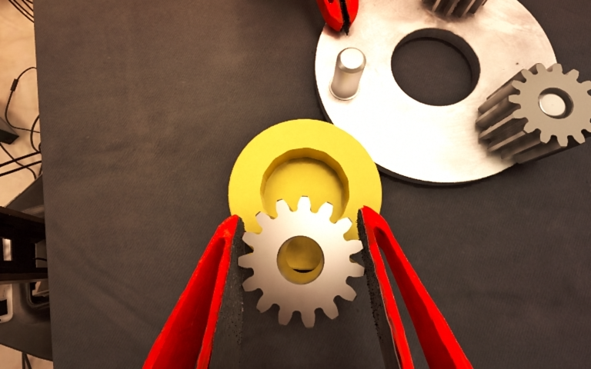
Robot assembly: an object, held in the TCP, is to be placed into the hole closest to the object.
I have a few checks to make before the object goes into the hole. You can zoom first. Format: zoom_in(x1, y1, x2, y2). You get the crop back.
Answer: zoom_in(110, 39, 440, 369)
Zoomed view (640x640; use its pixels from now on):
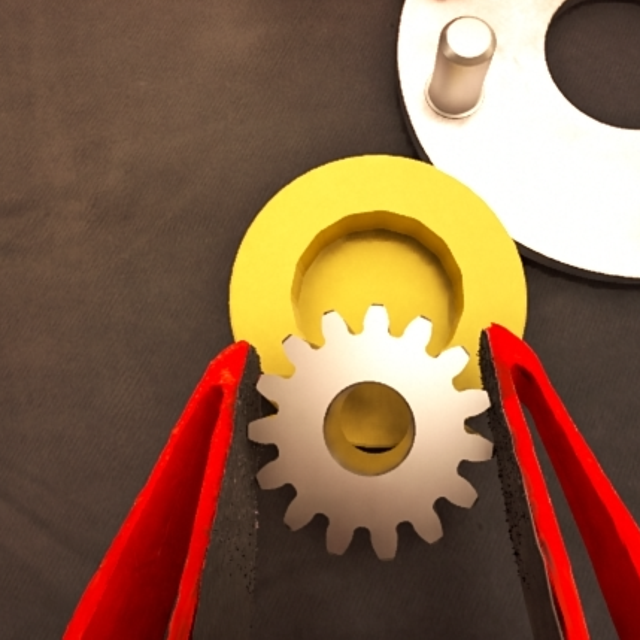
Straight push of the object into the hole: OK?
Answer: No. Tilt the object's tail end 2° right and 3° up in the image, pivoting on its lower end. Shift the object 1 mm right and 30 mm up in the image. Then slide it straight in.
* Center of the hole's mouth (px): (377, 292)
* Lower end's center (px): (374, 417)
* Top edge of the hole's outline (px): (376, 209)
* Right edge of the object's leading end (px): (475, 417)
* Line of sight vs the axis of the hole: 11°
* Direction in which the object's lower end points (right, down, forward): [0.07, 0.17, 0.98]
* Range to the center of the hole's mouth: 13.8 cm
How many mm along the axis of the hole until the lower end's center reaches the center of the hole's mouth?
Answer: Unclear when looking along the axis: about 5 to 20 mm. A side view would help.
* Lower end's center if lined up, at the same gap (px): (377, 281)
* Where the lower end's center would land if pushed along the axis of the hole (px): (374, 415)
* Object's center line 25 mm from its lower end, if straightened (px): (375, 420)
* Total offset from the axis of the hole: 30 mm
